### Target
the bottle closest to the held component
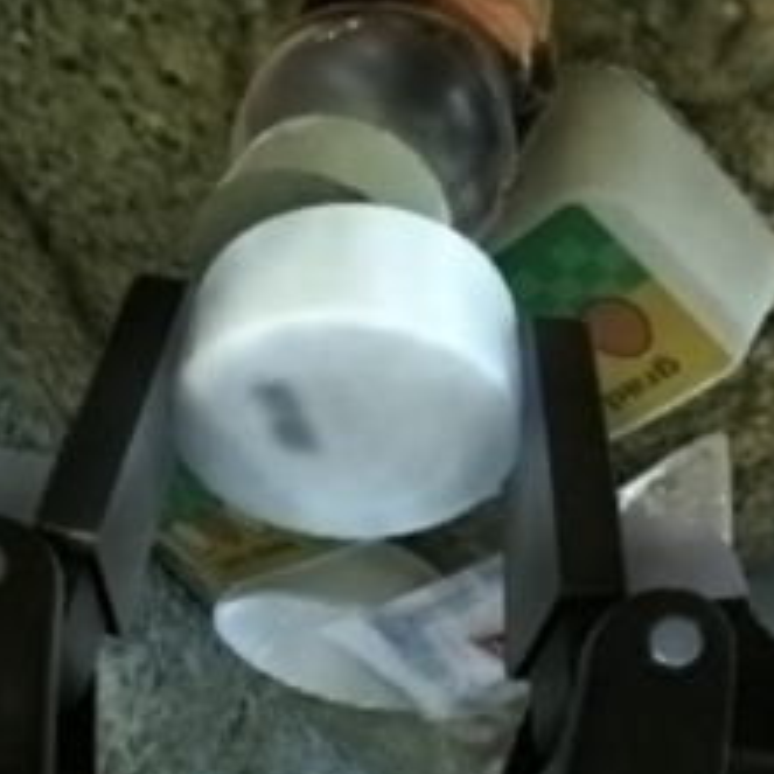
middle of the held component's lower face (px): [353, 335]
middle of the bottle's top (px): [305, 277]
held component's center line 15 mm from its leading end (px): [346, 422]
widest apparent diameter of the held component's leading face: 320 px
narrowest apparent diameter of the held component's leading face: 236 px
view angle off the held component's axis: 42 degrees
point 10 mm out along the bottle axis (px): [280, 322]
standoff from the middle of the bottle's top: 10 mm
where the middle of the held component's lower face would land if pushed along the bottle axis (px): [373, 290]
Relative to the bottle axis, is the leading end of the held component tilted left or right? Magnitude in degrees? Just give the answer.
left, 12 degrees
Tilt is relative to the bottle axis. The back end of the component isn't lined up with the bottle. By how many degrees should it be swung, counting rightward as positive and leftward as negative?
-12°
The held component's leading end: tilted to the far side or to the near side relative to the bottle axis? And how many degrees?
far side, 5 degrees
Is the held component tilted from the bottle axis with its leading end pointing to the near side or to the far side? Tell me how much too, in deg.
far side, 5 degrees
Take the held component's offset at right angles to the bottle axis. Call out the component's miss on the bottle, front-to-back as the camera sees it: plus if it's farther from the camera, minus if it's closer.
-3 mm
